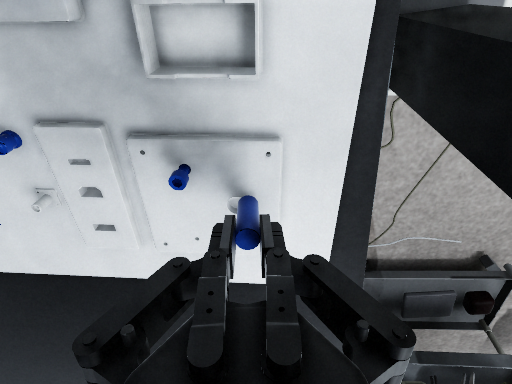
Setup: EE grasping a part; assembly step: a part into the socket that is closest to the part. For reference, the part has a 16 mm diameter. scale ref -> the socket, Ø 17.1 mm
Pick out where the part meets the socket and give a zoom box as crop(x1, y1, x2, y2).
crop(210, 190, 310, 290)
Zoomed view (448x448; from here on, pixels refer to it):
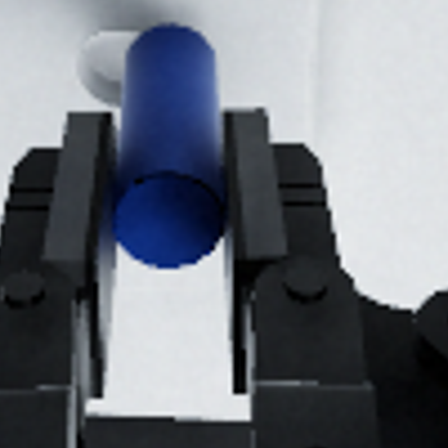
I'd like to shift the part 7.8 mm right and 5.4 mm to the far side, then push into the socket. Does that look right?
Not yet. That move goes the wrong way. Tilt the part's back end 3 degrees left and 11 degrees to the far side, pivoting on its leading end. Shift the part 7.8 mm left and 5.4 mm to the far side. Then guide it straight in.
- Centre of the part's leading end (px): (170, 64)
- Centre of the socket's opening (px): (124, 70)
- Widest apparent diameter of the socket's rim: 98 px
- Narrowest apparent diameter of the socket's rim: 77 px
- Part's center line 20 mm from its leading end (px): (169, 121)
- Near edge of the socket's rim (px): (130, 30)
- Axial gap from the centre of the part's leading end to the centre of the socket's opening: 3.3 mm
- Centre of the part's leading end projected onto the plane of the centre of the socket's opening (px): (172, 53)
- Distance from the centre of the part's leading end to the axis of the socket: 9.5 mm
